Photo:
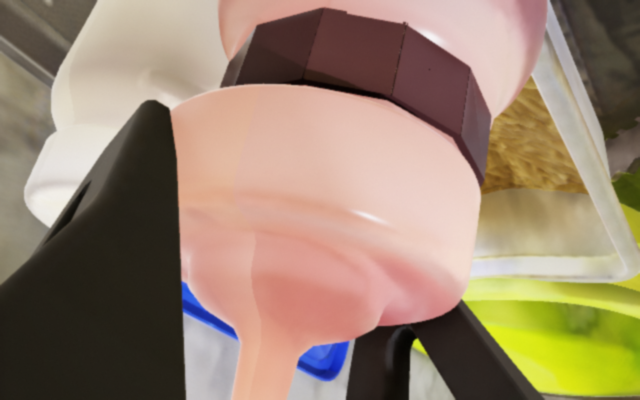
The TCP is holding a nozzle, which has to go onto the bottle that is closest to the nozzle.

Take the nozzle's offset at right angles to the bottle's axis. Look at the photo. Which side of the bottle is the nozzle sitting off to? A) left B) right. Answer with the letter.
A

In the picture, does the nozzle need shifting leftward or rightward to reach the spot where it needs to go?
It needs shifting rightward.

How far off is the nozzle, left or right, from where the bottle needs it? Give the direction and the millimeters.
4.2 mm left

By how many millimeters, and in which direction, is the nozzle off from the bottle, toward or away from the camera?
3.2 mm toward the camera

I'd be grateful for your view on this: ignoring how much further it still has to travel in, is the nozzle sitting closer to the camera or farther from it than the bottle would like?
closer
